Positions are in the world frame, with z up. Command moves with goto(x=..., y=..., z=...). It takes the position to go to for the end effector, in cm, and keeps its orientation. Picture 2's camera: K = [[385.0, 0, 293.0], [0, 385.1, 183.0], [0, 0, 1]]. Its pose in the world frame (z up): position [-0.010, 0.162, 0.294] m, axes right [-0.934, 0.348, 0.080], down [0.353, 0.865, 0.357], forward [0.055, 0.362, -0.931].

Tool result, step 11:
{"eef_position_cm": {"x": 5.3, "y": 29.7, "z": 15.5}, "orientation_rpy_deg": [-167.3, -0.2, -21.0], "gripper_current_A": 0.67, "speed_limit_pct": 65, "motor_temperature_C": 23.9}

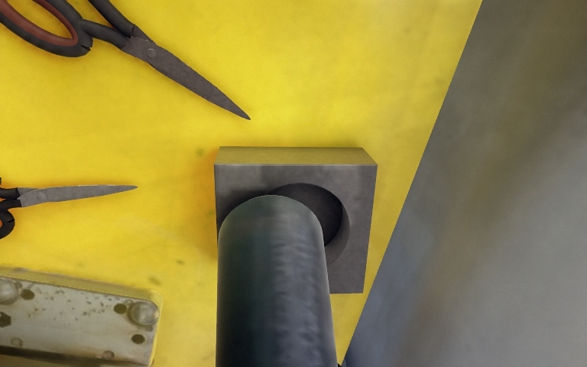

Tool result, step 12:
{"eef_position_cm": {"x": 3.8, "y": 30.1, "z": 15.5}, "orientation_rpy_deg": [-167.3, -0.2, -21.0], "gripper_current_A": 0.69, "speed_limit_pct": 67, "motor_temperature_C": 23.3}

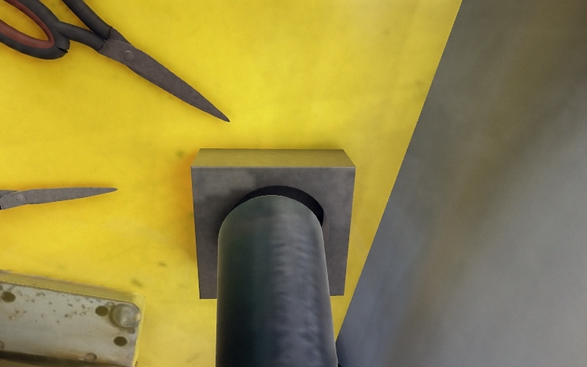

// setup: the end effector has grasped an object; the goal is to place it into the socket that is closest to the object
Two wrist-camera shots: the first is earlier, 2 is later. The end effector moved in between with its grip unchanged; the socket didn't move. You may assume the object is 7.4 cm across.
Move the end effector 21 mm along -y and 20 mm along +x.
goto(x=5.8, y=28.0, z=15.5)
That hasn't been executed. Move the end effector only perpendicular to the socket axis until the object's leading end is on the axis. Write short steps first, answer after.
Now at {"x": 3.8, "y": 30.1, "z": 15.5}
Move by {"x": -0.4, "y": 0.2, "z": 0.0}
x: 3.8 - 0.4 = 3.4
y: 30.1 + 0.2 = 30.3
z: 15.5 + 0.0 = 15.5
Answer: goto(x=3.4, y=30.3, z=15.5)
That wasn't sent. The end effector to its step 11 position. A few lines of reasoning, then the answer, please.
Now at {"x": 3.8, "y": 30.1, "z": 15.5}
Move by {"x": 1.5, "y": -0.4, "z": 0.0}
x: 3.8 + 1.5 = 5.3
y: 30.1 - 0.4 = 29.7
z: 15.5 + 0.0 = 15.5
Answer: goto(x=5.3, y=29.7, z=15.5)
